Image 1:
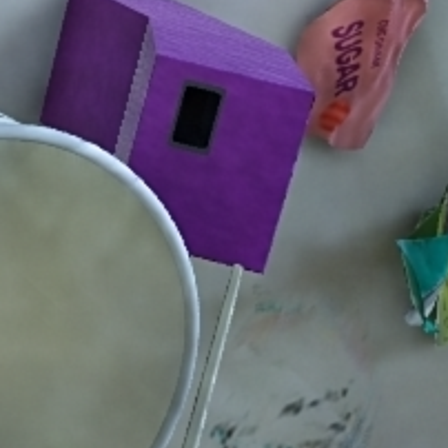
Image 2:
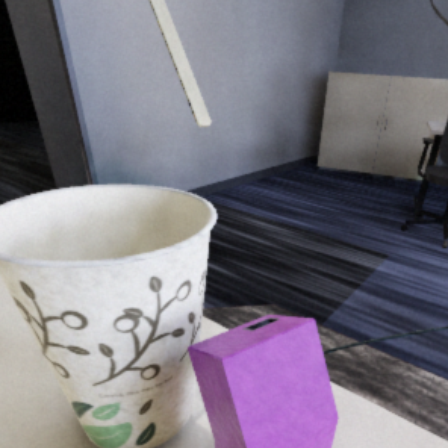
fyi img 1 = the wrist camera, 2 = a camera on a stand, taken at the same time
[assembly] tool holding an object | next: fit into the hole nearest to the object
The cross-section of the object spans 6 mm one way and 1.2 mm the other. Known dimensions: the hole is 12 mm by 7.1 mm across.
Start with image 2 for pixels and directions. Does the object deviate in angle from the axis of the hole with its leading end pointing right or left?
Right
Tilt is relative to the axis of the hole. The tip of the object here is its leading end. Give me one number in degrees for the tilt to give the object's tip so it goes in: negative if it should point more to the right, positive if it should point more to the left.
+6°
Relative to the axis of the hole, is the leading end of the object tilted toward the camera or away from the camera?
Toward
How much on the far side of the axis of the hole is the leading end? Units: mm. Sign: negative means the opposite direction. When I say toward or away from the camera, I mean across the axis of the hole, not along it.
-0.5
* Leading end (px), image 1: (235, 280)
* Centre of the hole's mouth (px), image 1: (196, 117)
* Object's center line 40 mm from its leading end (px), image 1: (198, 416)
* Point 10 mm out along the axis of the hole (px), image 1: (200, 131)
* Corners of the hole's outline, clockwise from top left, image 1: (186, 85), (222, 93), (206, 149), (171, 141)
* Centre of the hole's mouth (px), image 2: (261, 324)
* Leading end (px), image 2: (205, 126)
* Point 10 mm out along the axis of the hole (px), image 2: (255, 300)
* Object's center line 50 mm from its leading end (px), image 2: (158, 4)
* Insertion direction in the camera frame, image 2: [0.25, 0.96, 0.13]
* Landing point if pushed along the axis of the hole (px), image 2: (258, 325)
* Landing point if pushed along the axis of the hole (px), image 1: (193, 124)
